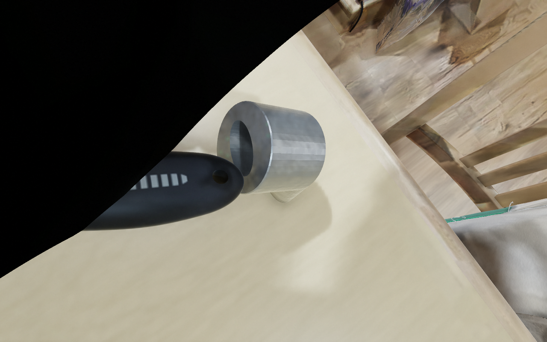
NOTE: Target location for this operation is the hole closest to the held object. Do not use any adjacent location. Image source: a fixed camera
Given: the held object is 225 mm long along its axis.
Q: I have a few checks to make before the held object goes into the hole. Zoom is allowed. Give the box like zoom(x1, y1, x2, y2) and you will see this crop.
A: zoom(140, 70, 350, 280)
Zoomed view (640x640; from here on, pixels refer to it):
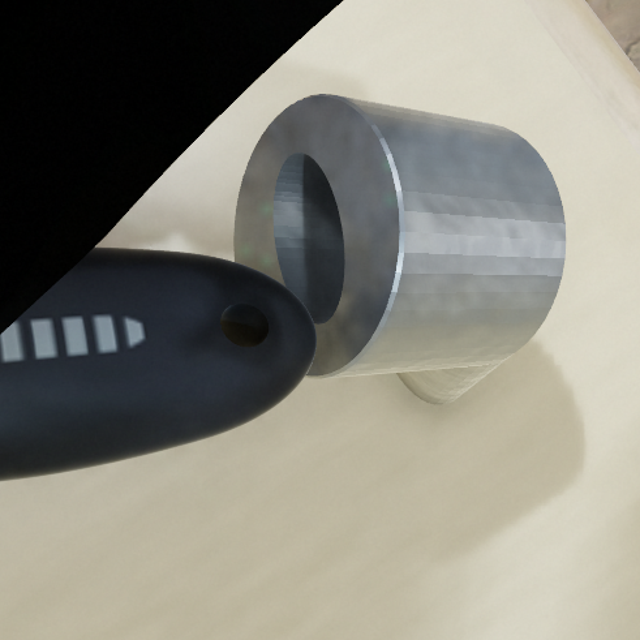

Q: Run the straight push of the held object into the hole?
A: No. Tilt the held object's rear end 4° toward the top of the picture and 9° to the near side, pivoting on its leading end. Move the held object 14.8 mm toward the top of the picture and 5.3 mm to the far side. Then guide it straight in.

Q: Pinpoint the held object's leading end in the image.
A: (313, 331)

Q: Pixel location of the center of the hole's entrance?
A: (307, 237)

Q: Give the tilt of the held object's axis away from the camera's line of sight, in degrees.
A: 63

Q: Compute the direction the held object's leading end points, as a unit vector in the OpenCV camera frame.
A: [0.83, -0.07, 0.55]

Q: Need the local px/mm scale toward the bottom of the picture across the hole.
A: 6.3

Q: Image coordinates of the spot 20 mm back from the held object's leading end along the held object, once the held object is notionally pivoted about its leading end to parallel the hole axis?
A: (196, 336)

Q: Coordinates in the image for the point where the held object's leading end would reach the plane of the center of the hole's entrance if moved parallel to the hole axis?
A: (326, 331)
